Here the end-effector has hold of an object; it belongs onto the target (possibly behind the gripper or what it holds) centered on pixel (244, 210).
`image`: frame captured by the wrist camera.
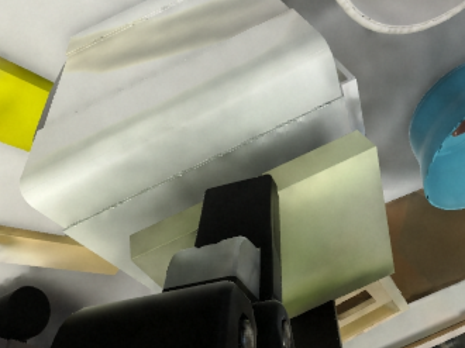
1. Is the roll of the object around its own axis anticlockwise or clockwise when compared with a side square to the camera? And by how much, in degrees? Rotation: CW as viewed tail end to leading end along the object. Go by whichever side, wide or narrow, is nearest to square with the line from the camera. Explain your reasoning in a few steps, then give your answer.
Across its leading end, its midline runs from (181, 290) to (374, 201)
Square to the camera, that would run from (175, 283) to (375, 210)
So it's rolled about 8° anticlockwise
Answer: anticlockwise, 8°
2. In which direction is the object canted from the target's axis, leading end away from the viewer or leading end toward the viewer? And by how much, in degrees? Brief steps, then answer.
Leading end at (277, 246)
10 mm back along its center line: (285, 268)
If it were straight, that would be at (286, 269)
The difference has a component of 1.0 px toward the viewer
At about 1.36 px/mm, that's 1.0 / 1.36 = 0.7 mm
Its tail end leans asin(0.7 / 10) = 4° that way, so its leading end points away from the viewer
Answer: away, 4°
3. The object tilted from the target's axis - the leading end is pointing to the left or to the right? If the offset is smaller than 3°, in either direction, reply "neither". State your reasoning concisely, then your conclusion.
Leading end at (277, 246)
10 mm back along its center line: (285, 268)
If it were straight, that would be at (286, 269)
The difference has a component of 0.7 px to the left
At about 2.79 px/mm, that's 0.7 / 2.79 = 0.3 mm
Its tail end leans asin(0.3 / 10) = 2° that way, so its leading end points to the right
Answer: neither
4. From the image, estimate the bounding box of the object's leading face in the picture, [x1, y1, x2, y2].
[121, 129, 386, 326]
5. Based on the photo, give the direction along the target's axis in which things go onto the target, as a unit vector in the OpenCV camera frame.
[-0.29, -0.62, 0.72]
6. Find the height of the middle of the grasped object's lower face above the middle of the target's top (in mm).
22.9 mm
